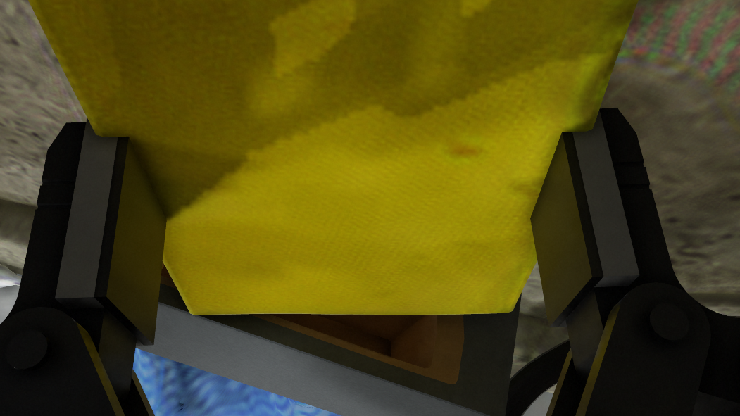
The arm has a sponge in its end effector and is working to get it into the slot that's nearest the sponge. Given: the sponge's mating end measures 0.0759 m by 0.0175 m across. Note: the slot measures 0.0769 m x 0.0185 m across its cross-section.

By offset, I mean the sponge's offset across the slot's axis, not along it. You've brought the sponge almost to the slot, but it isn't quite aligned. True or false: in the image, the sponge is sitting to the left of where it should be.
False
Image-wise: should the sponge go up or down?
Up
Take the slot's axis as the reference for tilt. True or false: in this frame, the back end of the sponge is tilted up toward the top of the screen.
True
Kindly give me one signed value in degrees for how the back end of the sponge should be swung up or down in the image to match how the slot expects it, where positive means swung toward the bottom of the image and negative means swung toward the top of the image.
+8°
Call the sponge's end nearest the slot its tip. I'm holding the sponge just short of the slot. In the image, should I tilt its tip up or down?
Up
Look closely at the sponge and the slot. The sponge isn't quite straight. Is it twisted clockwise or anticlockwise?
anticlockwise
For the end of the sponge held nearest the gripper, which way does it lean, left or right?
left
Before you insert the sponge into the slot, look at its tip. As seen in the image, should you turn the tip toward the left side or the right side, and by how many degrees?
The left side, 18 degrees
